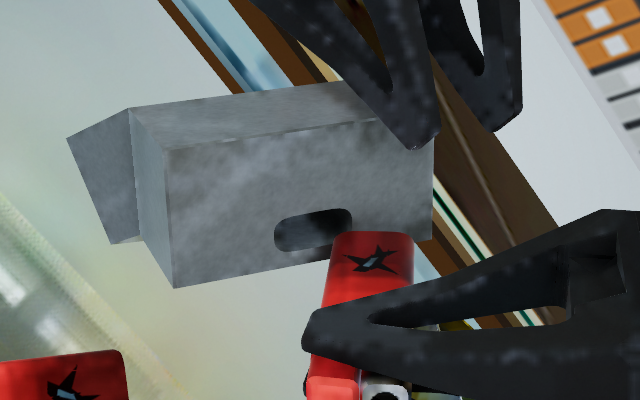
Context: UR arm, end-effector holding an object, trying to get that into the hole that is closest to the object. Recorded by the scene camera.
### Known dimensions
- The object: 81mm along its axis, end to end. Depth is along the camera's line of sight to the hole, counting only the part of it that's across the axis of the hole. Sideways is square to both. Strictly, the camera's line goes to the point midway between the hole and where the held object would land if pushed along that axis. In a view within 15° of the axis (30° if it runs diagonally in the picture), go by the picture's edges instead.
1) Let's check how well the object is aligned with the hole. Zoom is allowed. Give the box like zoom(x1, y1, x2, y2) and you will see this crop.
zoom(180, 100, 480, 400)
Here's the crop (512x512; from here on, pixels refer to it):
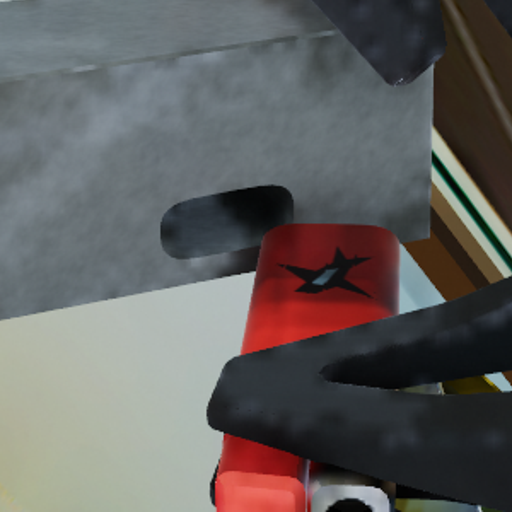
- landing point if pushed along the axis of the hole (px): [318, 236]
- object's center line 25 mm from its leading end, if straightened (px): [398, 306]
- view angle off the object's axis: 25 degrees
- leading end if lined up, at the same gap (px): [239, 233]
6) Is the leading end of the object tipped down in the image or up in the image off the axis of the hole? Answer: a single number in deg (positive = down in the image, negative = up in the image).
-21
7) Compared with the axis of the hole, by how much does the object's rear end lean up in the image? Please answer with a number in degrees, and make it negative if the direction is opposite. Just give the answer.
-21
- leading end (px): [331, 247]
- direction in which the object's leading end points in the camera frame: [0.09, -0.38, 0.92]
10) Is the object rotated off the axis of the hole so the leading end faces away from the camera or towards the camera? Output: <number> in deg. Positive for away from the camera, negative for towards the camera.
19
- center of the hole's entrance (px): [228, 221]
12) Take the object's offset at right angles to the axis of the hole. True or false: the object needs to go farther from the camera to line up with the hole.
False
